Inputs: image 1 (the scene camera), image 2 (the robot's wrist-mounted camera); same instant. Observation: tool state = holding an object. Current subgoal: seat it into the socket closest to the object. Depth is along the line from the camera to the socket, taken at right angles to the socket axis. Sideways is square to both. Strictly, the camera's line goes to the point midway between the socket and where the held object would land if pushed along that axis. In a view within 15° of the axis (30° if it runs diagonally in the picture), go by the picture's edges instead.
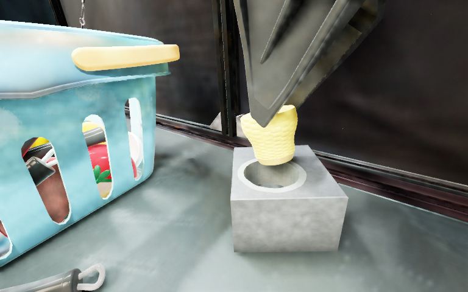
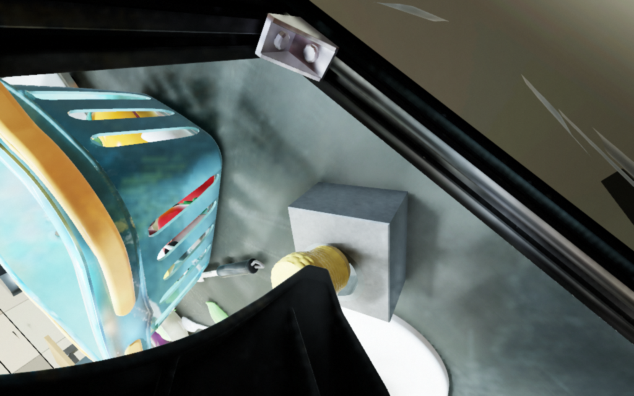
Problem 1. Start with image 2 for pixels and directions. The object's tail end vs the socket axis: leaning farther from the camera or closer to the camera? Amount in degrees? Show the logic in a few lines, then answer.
Leading end at (334, 263)
10 mm back along its center line: (323, 271)
If it were straight, that would be at (326, 274)
The difference has a component of 0.2 px closer to the camera
At about 1.11 px/mm, that's 0.2 / 1.11 = 0.2 mm
Its tail end leans asin(0.2 / 10) = 1° that way, so its leading end points farther from the camera
Answer: 1 degree closer

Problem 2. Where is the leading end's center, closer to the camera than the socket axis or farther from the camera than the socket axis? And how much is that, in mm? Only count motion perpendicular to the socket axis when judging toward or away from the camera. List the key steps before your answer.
Image 2: leading end at (334, 263), socket at (331, 273)
Image 1: leading end at (275, 158), socket at (270, 172)
Let g be the gap along the axis, d the offset away from image 2's camera, and s the offset to the right in image 2
s ≈ -1.9 mm
In image 2 it looks -5.5 mm out along the axis: 0.76 g + 0.65 d = -5.5
In image 1 it looks 9.9 mm out along the axis: 0.86 g - 0.47 d - 0.2 s = 9.9
Solving: g = 3.9 mm, d = -13.1 mm
Answer: 13.1 mm closer

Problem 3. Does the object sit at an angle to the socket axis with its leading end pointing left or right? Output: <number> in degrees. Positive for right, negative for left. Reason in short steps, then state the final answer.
Leading end at (334, 263)
10 mm back along its center line: (323, 271)
If it were straight, that would be at (326, 274)
The difference has a component of 3.8 px left
At about 1.72 px/mm, that's 3.8 / 1.72 = 2.2 mm
Its tail end leans asin(2.2 / 10) = 13° that way, so its leading end points right
Answer: 13

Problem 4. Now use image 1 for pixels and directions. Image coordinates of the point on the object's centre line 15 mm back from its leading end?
(272, 139)

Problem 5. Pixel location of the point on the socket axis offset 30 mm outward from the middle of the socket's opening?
(271, 130)

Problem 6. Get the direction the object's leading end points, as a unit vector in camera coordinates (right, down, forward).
[0.23, 0.94, 0.26]

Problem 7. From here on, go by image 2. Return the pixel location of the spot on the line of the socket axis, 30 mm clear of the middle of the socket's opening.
(308, 305)

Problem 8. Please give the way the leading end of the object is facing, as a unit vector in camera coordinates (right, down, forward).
[0.64, -0.28, 0.71]

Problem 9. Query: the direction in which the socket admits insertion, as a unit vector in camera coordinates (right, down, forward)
[0.48, -0.43, 0.77]

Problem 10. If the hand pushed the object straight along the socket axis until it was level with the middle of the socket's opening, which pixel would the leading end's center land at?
(336, 260)

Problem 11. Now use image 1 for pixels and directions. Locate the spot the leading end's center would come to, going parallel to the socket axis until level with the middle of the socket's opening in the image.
(275, 163)

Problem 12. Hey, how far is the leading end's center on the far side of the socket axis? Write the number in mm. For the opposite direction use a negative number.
12.8
